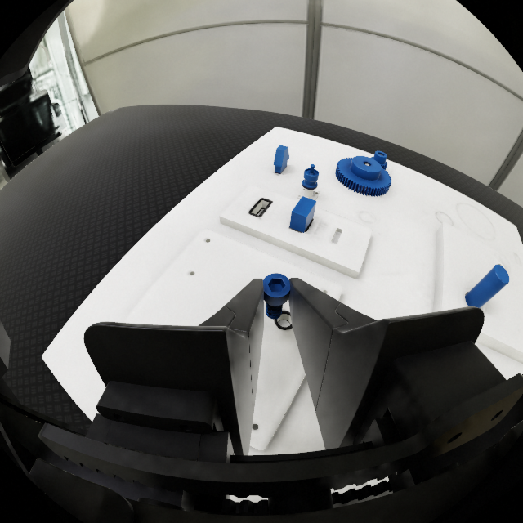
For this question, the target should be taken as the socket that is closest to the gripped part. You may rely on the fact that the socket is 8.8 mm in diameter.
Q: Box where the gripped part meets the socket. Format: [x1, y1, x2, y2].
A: [230, 270, 330, 370]
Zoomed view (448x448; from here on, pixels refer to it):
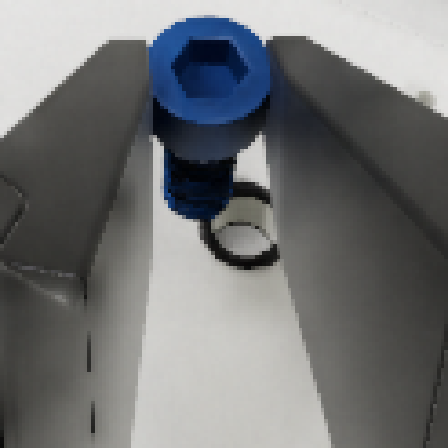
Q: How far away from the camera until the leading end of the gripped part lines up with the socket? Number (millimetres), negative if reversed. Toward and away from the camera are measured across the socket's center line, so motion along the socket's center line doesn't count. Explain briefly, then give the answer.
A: Leading end at (196, 191), socket at (246, 225)
Gap along the axis ≈ 15.0 mm
Pushed straight in, it lands at (191, 241)
Its miss has a component of 25.0 px toward the camera
Scale that way ≈ 7.01 px/mm
Offset = 25.0 / 7.01 = 3.6 mm
Final answer: 3.6
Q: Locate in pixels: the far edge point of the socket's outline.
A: (250, 194)
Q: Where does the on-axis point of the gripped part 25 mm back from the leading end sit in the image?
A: (207, 83)
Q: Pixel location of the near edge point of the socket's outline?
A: (241, 256)
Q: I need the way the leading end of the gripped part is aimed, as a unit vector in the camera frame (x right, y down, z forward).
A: [0.00, 0.60, 0.80]
